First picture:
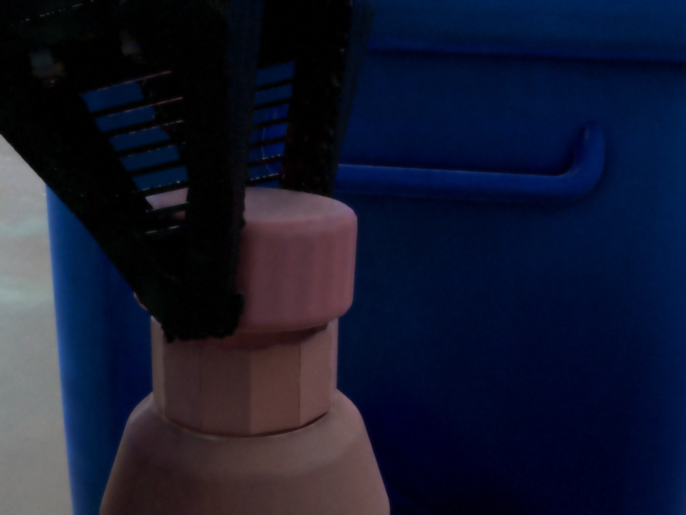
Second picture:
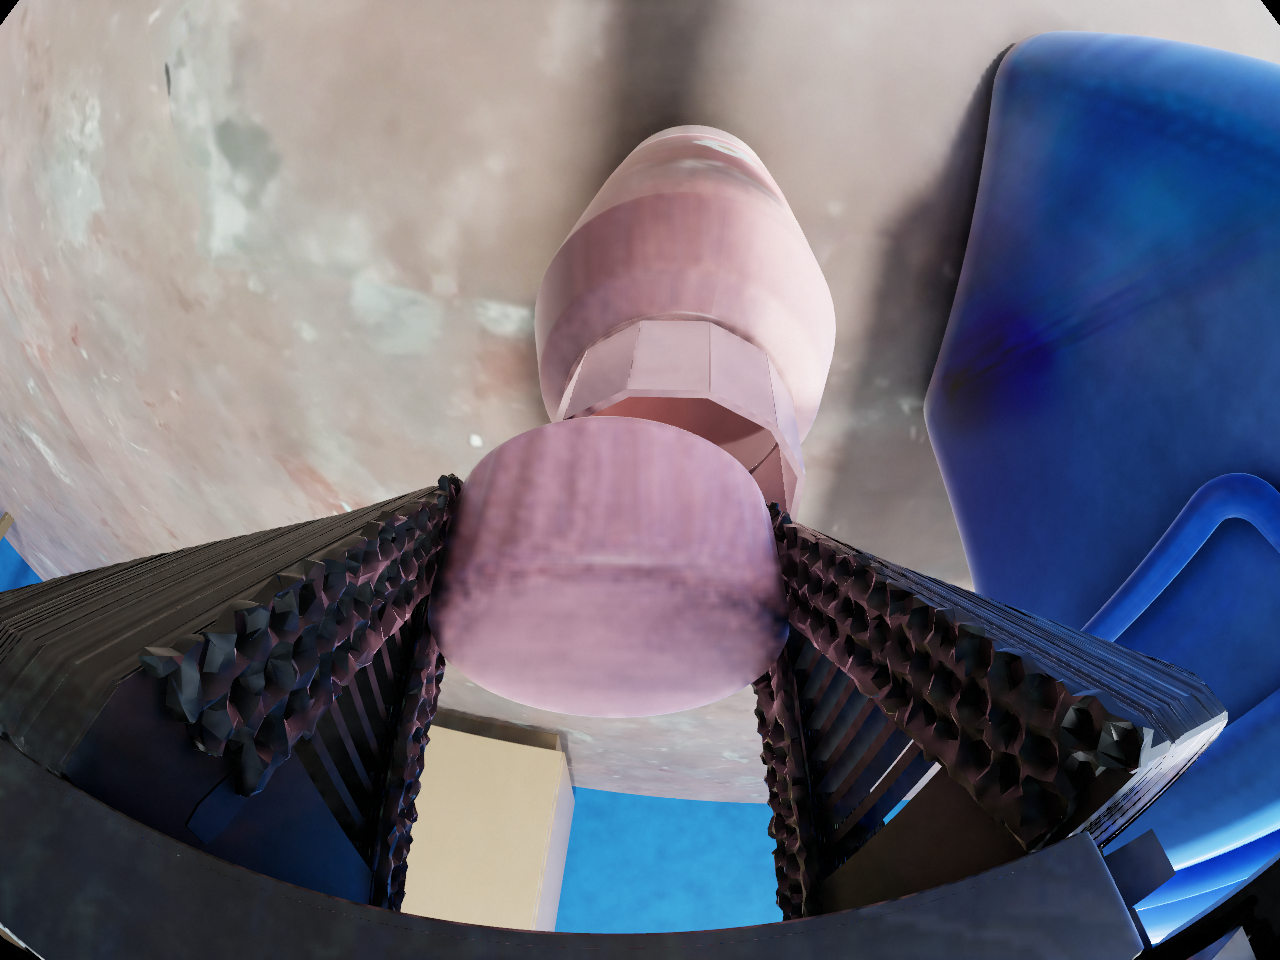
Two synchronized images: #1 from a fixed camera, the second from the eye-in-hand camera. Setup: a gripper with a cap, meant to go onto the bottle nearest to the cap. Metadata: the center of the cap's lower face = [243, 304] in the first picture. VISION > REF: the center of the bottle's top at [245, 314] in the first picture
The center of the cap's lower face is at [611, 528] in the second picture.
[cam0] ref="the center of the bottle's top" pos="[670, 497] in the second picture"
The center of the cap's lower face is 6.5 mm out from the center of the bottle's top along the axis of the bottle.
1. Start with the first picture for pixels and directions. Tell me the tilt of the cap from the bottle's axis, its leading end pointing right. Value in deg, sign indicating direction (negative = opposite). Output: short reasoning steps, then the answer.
Leading end at [243, 304]
20 mm back along its center line: [246, 225]
If it were straight, that would be at [243, 227]
The difference has a component of 3.8 px right
At about 4.13 px/mm, that's 3.8 / 4.13 = 0.9 mm
Its back end leans asin(0.9 / 20) = 3° that way, so its leading end points left
Answer: -3

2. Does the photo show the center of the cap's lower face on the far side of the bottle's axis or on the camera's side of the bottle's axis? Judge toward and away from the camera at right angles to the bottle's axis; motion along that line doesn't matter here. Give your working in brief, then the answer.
The first picture: leading end at [243, 304], bottle at [245, 314]
The second picture: leading end at [611, 528], bottle at [670, 497]
Let g be the gap along the axis, d the offset away from the first picture's camera, and s the offset to the right in the first picture
s ≈ -0.4 mm
In the first picture it looks 2.5 mm out along the axis: 0.93 g + 0.36 d = 2.5
In the second picture it looks -9.7 mm across the axis (right is positive): 0.96 d + 0.28 s = -9.7
Solving: g = 6.6 mm, d = -10.0 mm
Answer: Camera's side

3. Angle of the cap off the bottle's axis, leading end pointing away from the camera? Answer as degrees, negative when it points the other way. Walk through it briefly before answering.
If it were straight, the cap would be seen about 69° from end-on
It's seen about 75° from end-on
Its back end leans 75 - 69 = 6° away from the camera, so its leading end points towards the camera
Answer: -6
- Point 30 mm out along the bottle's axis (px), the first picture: [244, 202]
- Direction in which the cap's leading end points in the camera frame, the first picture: [-0.06, 0.98, 0.21]
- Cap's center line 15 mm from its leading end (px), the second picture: [609, 602]
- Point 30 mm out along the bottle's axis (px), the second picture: [656, 649]
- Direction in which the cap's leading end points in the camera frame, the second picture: [-0.01, -0.72, 0.70]
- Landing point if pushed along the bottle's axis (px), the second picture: [616, 501]
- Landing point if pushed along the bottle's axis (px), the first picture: [243, 329]
